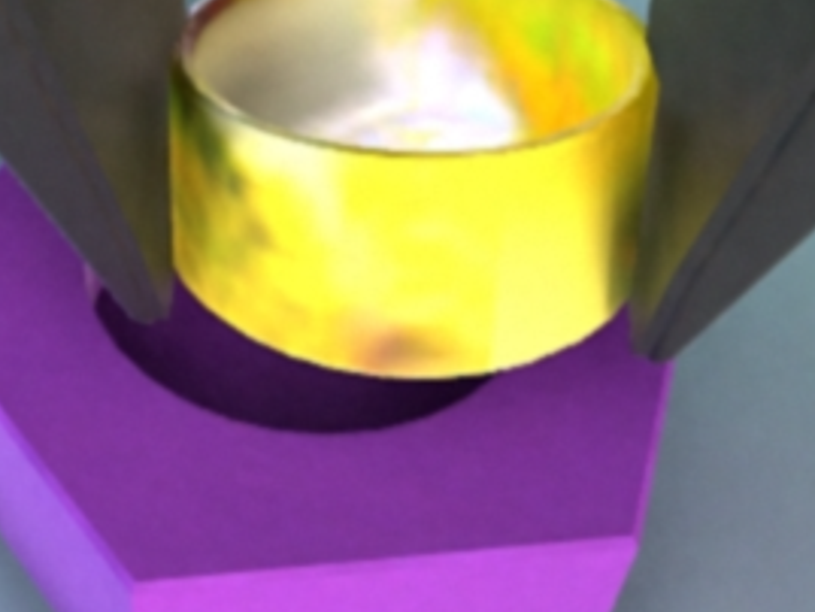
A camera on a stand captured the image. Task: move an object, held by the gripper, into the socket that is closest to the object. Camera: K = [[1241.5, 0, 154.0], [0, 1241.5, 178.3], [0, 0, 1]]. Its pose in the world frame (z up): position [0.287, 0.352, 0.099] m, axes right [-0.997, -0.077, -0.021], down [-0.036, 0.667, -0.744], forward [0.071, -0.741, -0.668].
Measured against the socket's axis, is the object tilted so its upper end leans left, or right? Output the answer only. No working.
Left
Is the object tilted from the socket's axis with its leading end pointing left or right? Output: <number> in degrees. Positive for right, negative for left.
+4
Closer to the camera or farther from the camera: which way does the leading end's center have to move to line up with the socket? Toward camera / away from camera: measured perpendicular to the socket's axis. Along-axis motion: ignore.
Farther
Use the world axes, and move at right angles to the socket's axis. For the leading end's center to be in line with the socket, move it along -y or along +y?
-y
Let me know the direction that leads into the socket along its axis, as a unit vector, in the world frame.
[0.00, 0.00, -1.00]
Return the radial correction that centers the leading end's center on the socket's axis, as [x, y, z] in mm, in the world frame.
[7.0, -3.3, 0.0]
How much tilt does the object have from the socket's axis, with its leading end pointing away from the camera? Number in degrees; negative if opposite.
-10
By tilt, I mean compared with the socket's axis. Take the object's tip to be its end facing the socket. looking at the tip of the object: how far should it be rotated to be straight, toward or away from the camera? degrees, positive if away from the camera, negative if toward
+10°
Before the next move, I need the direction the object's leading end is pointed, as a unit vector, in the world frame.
[-0.05, 0.17, -0.98]
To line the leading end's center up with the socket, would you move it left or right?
Left
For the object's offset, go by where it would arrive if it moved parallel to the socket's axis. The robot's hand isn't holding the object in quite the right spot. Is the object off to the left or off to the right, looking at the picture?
It's off to the right.
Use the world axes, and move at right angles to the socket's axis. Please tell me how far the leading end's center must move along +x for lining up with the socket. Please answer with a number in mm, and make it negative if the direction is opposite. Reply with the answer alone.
+7
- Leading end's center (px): (395, 232)
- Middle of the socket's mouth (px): (307, 250)
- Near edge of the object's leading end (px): (382, 385)
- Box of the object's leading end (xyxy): [167, 120, 639, 386]
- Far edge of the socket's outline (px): (328, 111)
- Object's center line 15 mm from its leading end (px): (405, 72)
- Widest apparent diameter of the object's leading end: 474 px
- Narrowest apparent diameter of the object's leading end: 263 px
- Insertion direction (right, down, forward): [0.02, 0.74, 0.67]
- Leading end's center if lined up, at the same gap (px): (311, 202)
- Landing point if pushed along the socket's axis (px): (388, 280)
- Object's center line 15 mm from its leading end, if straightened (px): (417, 90)
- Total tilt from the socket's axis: 10 degrees
